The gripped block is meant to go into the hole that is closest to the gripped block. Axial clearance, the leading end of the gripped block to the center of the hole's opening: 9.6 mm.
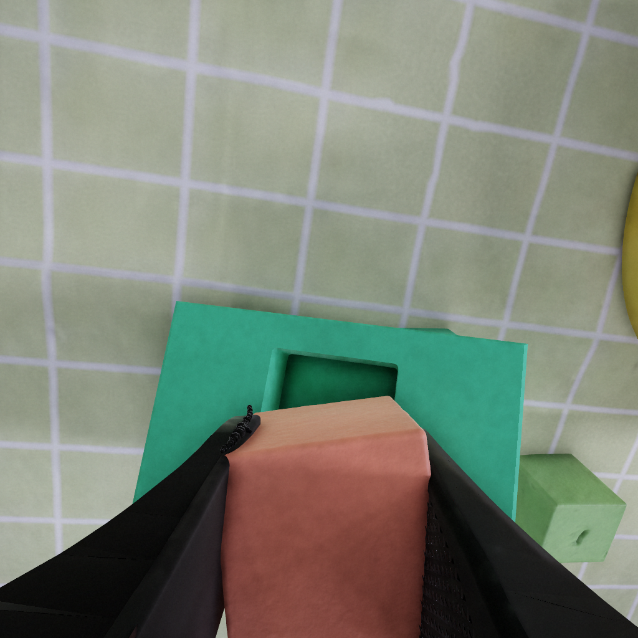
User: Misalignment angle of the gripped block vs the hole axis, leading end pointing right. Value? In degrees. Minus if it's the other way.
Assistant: -9
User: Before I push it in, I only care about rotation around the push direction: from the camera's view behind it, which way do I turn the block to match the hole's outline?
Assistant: Clockwise
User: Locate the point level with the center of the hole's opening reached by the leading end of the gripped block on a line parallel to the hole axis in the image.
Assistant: [335, 469]
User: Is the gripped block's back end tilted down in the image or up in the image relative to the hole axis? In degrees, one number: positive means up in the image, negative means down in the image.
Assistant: -9
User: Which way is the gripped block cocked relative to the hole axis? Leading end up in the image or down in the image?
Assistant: Up
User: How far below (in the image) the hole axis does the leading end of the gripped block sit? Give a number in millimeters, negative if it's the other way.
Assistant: 12
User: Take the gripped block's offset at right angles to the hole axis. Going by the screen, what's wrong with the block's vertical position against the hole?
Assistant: It's low
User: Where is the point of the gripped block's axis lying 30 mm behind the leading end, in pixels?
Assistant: [330, 543]
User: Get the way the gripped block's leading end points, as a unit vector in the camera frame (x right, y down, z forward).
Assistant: [0.03, 0.03, 1.00]
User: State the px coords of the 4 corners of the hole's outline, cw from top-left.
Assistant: [271, 346], [399, 364], [381, 508], [248, 479]
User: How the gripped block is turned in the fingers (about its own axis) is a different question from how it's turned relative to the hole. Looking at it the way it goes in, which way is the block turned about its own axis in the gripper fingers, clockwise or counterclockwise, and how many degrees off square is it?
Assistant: 12° counterclockwise
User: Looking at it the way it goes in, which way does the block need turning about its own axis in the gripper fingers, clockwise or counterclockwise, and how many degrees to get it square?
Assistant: 12° clockwise
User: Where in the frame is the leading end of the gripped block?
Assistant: [330, 476]
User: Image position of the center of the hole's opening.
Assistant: [323, 422]
